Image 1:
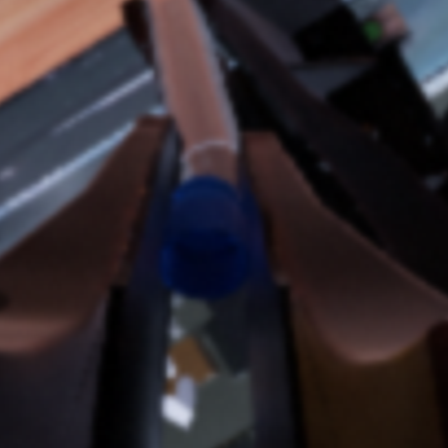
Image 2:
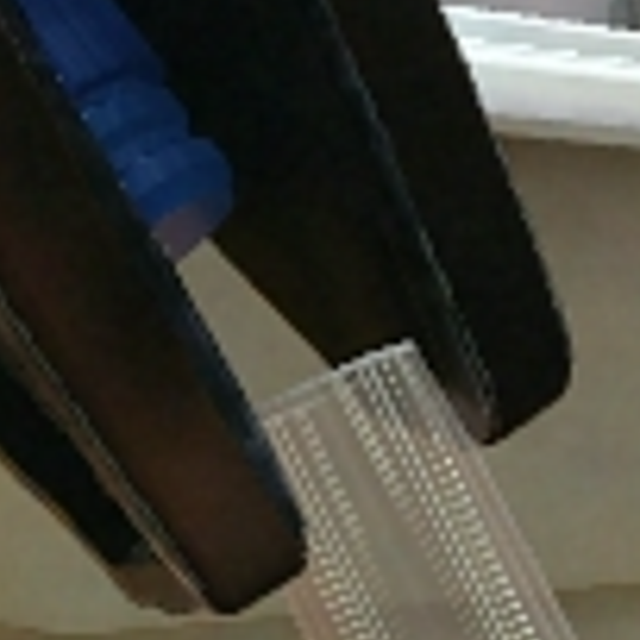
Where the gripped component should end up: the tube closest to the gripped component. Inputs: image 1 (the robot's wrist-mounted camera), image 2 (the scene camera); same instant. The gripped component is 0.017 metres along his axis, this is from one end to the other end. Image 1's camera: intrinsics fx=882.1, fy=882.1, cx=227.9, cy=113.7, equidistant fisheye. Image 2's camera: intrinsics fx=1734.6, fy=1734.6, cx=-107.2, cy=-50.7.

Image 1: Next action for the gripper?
Swing the gripped component's tail end 8° right and 11° farther from the camera, pivoting on its leading end. Move the gripped component 0.0020 m right and 0.0037 m farther from the camera. Then push it straight in.
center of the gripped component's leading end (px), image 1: (206, 200)
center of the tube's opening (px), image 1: (212, 171)
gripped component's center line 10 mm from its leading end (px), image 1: (205, 237)
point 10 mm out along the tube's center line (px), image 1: (222, 211)
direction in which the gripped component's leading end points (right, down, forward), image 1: [0.00, -0.46, 0.89]
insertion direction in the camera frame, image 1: [-0.17, -0.59, 0.79]
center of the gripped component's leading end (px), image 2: (168, 243)
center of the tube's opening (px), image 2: (314, 390)
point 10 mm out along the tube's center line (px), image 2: (229, 218)
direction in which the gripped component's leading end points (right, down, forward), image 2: [0.53, 0.70, -0.48]
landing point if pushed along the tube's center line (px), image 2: (253, 421)
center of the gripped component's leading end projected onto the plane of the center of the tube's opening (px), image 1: (196, 157)
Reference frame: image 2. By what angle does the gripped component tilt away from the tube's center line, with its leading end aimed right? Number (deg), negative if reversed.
12
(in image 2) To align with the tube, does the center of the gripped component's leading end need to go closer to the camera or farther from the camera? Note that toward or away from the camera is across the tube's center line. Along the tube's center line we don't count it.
closer
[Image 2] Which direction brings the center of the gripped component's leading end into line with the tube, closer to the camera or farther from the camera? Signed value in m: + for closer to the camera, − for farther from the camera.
0.0021
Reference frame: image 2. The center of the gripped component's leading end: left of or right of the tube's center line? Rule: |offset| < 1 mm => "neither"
left
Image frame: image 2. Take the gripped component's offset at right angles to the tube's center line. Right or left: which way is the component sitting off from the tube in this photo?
left
